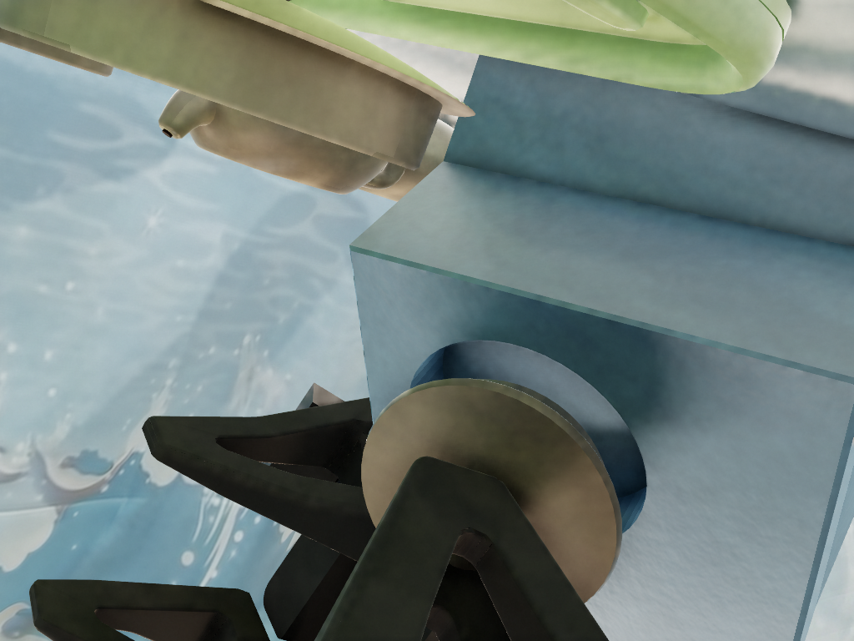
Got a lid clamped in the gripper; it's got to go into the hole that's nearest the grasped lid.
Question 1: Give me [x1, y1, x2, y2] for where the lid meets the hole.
[330, 221, 750, 641]
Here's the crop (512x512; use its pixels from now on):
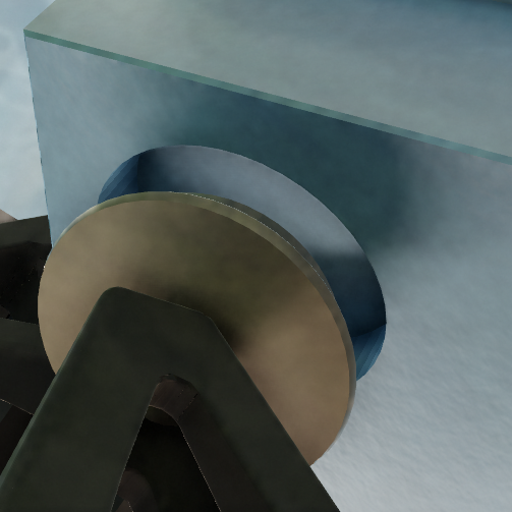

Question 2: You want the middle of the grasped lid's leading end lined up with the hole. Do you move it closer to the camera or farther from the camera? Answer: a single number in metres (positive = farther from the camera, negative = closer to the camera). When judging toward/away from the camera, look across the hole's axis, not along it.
+0.0004

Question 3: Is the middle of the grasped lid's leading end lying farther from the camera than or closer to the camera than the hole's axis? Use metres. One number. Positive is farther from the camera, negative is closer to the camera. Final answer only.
-0.0004

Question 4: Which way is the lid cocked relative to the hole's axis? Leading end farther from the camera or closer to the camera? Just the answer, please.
Farther

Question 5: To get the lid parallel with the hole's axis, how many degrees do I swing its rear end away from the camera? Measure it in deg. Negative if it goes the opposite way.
+13
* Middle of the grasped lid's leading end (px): [213, 308]
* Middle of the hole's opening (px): [232, 277]
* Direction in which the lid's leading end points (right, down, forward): [0.42, -0.39, 0.82]
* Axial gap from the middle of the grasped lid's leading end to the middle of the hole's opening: 0.0069 m
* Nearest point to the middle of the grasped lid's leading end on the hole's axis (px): [210, 309]
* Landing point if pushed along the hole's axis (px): [235, 277]
